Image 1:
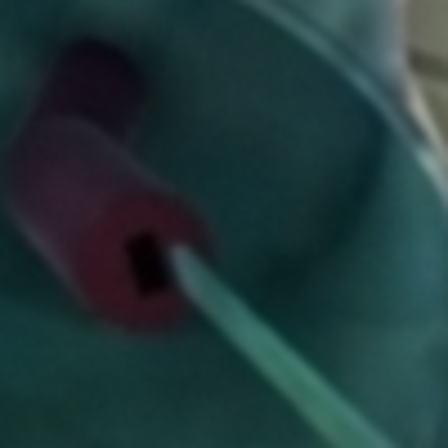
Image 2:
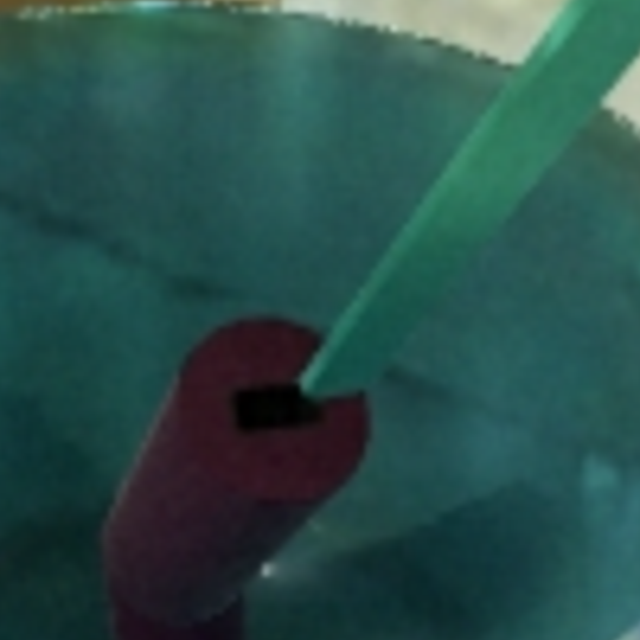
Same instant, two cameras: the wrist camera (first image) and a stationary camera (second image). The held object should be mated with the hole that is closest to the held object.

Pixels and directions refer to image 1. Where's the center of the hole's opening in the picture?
(147, 264)
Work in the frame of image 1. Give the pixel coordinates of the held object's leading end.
(182, 267)
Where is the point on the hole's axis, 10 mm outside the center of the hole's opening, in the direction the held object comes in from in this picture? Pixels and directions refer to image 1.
(177, 294)
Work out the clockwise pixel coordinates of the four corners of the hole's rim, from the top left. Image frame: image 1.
(124, 242), (152, 231), (169, 285), (141, 297)
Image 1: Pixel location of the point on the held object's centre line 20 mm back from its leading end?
(256, 333)
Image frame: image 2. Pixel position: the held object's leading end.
(332, 386)
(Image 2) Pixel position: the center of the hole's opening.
(276, 407)
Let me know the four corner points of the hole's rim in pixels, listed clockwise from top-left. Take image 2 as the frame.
(231, 391), (310, 382), (320, 422), (241, 431)
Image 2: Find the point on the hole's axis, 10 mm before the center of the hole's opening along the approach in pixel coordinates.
(321, 344)
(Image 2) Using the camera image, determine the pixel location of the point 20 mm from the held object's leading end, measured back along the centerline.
(459, 229)
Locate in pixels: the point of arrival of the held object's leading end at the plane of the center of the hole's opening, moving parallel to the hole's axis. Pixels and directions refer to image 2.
(299, 429)
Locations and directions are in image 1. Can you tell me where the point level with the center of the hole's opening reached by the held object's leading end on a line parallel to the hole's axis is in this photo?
(160, 246)
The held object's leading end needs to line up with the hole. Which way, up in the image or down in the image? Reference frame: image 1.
down
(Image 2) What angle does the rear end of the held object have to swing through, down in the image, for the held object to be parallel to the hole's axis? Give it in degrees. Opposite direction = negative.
-0.6
